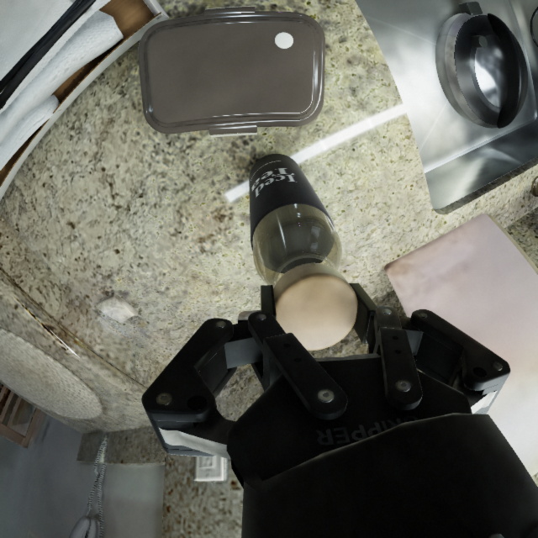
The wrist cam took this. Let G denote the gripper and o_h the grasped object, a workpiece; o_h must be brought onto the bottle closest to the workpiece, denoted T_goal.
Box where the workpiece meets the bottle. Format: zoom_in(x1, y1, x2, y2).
zoom_in(270, 240, 390, 360)
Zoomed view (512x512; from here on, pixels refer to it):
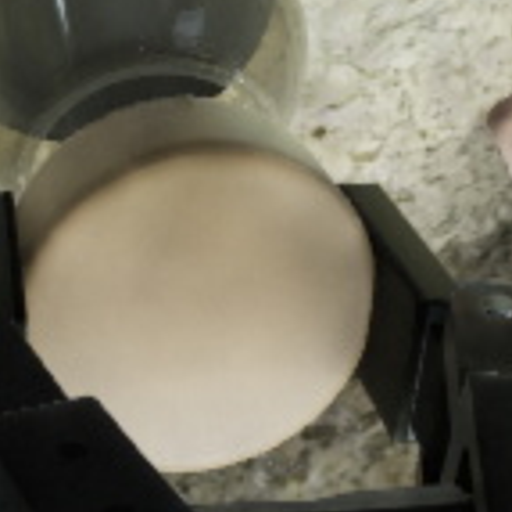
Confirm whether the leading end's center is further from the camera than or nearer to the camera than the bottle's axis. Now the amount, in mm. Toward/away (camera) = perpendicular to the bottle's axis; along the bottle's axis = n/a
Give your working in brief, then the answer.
Leading end at (173, 254), bottle at (150, 172)
Gap along the axis ≈ 15.9 mm
Pushed straight on, it lands at (154, 184)
Its miss has a component of 12.6 px further from the camera
Scale that way ≈ 4.83 px/mm
Offset = 12.6 / 4.83 = 2.6 mm
So: 2.6 mm further
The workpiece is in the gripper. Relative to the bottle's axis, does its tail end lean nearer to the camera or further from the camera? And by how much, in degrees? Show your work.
If it were straight, the workpiece would be seen about 45° from end-on
It's seen about 29° from end-on
Its tail end leans 45 - 29 = 16° nearer to the camera, so its leading end points further from the camera
So: 16° nearer
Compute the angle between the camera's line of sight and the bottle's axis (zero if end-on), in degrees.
41
